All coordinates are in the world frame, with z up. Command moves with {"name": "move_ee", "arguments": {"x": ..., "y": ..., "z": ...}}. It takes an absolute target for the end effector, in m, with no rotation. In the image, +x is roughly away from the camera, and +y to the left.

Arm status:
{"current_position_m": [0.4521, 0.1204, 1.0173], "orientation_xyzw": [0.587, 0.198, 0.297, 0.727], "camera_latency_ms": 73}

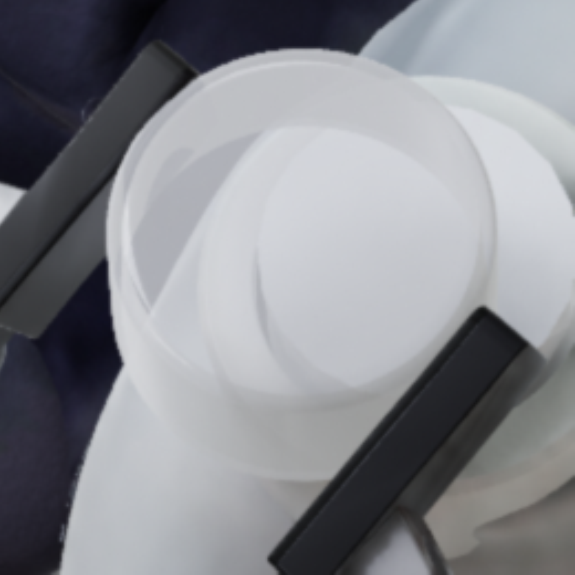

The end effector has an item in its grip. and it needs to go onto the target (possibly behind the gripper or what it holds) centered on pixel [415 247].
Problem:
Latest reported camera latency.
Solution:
73 ms

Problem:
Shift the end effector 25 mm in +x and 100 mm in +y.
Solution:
{"name": "move_ee", "arguments": {"x": 0.4771, "y": 0.2204, "z": 1.0173}}

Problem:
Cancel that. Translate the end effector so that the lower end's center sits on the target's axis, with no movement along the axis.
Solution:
{"name": "move_ee", "arguments": {"x": 0.4640, "y": 0.1065, "z": 1.0173}}
